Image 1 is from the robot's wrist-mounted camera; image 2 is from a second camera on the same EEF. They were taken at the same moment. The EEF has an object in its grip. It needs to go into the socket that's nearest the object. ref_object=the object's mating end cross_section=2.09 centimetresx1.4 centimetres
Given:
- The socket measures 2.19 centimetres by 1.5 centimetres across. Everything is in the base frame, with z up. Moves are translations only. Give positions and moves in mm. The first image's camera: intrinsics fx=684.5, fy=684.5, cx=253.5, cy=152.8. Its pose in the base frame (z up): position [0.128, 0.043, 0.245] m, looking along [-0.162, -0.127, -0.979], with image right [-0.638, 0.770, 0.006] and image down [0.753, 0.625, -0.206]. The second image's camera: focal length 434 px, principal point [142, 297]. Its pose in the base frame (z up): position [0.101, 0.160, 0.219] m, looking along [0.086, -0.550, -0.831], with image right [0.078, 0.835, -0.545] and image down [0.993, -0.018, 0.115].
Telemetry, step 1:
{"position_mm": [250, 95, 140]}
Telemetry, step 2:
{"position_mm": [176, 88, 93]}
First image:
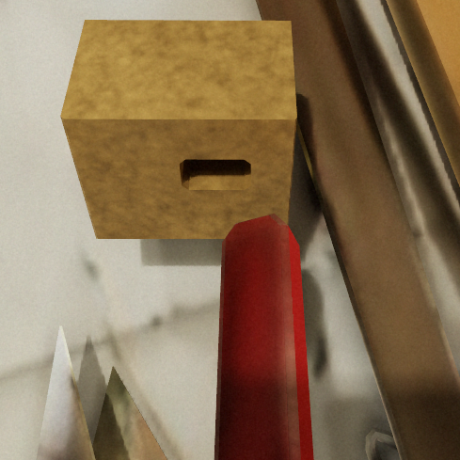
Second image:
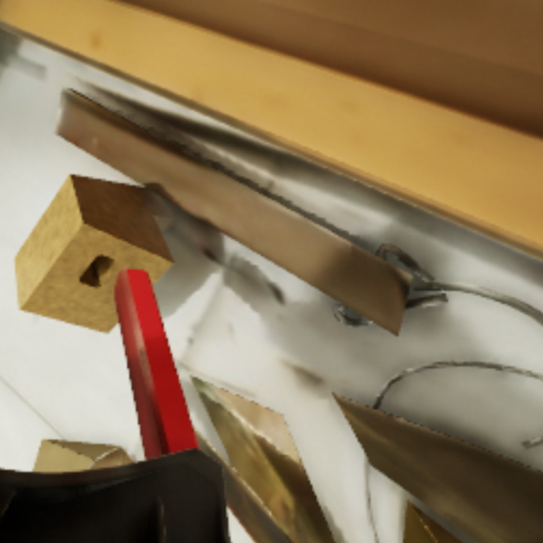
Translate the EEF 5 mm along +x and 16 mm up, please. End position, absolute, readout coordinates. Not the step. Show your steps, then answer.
Now at [176, 88, 93]
Move by [5, 0, 16]
x: 176 + 5 = 181
y: 88 + 0 = 88
z: 93 + 16 = 109
=> [181, 88, 109]
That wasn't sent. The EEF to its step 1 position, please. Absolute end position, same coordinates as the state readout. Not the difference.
[250, 95, 140]
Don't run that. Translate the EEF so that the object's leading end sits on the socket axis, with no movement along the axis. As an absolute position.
[183, 75, 98]
